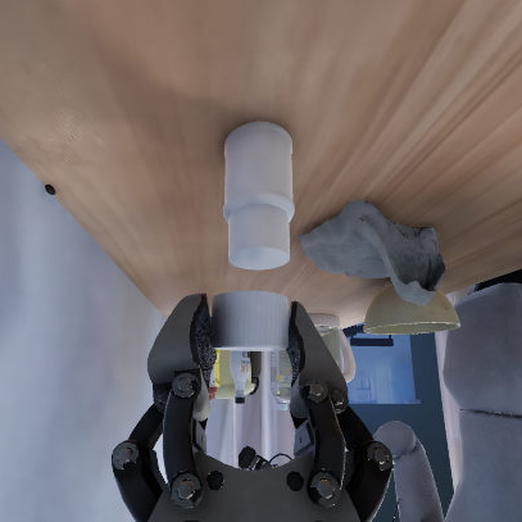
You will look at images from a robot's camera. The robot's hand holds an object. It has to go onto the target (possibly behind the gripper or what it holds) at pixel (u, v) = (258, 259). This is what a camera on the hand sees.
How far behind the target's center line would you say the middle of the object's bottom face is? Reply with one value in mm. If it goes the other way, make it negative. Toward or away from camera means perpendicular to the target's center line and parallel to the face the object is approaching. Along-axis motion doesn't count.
-7
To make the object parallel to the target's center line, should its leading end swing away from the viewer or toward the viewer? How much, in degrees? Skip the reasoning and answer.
1.3 deg away
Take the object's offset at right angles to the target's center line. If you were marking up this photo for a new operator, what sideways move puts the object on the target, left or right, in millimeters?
Right, 5 mm
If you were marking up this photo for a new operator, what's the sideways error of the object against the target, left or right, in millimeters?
Left, 5 mm
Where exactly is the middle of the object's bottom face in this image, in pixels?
[249, 299]
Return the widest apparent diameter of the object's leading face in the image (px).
75
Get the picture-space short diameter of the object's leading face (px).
16
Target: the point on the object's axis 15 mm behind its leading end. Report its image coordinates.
[249, 330]
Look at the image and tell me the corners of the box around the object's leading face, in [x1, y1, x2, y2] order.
[212, 290, 287, 307]
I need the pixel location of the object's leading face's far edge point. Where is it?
[250, 307]
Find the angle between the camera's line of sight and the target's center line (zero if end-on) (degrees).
68.8
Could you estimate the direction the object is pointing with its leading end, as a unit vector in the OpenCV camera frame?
[0.02, -0.99, 0.16]
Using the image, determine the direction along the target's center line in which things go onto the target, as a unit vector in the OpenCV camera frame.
[0.01, -0.98, 0.18]
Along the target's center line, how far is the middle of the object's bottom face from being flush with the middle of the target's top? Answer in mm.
23 mm
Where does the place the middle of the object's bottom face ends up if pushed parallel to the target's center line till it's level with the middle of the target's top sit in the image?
[249, 254]
